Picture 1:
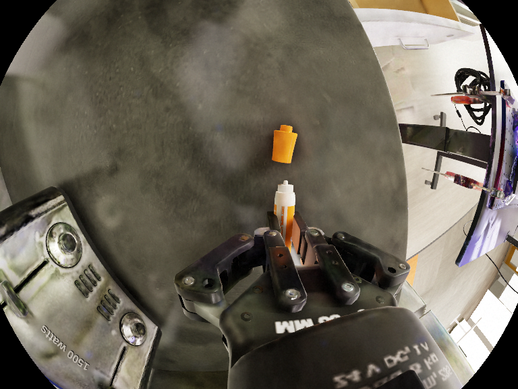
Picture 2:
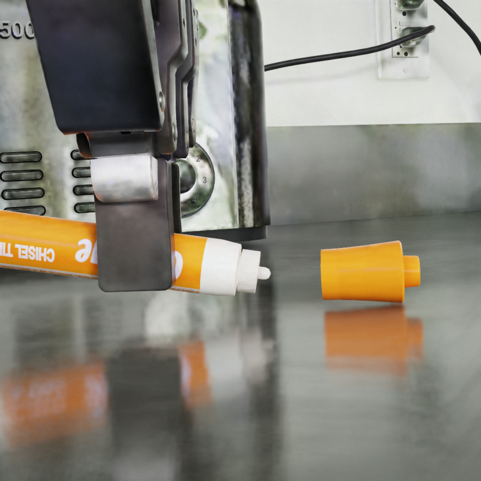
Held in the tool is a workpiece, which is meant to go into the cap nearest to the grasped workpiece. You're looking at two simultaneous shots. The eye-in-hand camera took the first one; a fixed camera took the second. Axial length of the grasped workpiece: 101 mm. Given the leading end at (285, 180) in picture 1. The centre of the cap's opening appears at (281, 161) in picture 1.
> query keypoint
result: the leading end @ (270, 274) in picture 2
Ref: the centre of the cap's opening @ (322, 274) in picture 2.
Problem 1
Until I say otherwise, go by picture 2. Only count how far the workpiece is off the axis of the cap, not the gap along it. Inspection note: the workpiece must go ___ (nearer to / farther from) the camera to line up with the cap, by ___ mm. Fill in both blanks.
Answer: Farther from, 6.2 mm
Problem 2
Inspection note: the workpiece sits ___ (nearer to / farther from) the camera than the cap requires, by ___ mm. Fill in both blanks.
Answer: Nearer to, 6.2 mm
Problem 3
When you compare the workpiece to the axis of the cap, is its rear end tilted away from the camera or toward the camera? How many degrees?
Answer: toward, 6 degrees
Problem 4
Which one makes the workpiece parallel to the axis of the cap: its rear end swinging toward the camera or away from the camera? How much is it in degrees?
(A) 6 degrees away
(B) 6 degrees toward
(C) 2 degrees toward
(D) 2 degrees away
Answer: A
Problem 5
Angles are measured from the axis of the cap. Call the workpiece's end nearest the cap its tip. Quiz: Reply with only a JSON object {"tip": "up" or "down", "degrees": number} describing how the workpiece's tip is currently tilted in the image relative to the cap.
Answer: {"tip": "down", "degrees": 10}
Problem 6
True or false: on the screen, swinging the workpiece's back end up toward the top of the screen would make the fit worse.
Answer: True
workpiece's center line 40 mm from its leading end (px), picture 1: (283, 226)
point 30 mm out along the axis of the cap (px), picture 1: (275, 195)
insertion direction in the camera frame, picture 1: [0.13, -0.94, -0.32]
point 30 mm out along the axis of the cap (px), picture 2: (225, 278)
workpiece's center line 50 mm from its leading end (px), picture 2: (107, 252)
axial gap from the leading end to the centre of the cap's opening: 15.1 mm
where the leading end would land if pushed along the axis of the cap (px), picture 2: (321, 272)
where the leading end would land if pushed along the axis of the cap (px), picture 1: (288, 162)
